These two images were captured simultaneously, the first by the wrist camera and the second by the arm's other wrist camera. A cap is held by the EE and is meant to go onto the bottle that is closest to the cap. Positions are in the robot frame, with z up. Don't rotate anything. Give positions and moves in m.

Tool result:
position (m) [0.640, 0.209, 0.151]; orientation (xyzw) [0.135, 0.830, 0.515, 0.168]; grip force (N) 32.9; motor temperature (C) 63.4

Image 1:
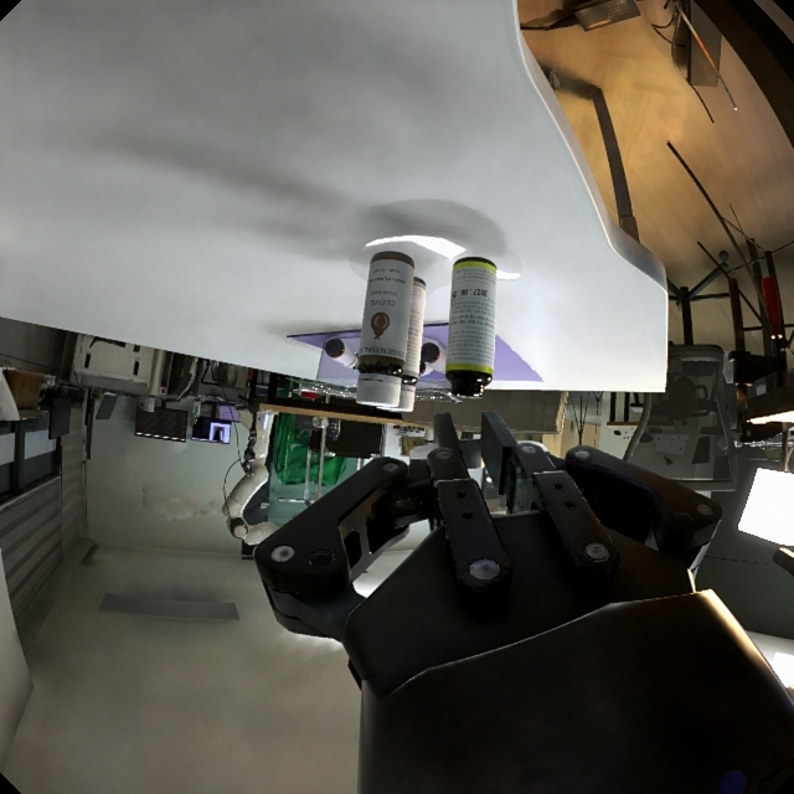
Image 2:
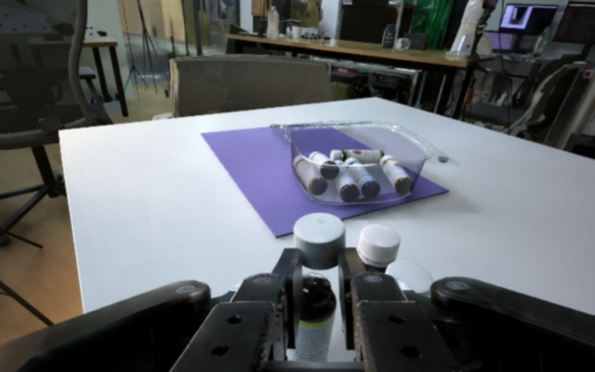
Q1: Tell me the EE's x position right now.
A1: 0.640
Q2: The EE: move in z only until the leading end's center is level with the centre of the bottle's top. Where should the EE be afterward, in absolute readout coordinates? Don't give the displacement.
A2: [0.640, 0.209, 0.130]
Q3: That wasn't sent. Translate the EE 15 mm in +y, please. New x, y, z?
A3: [0.640, 0.224, 0.151]
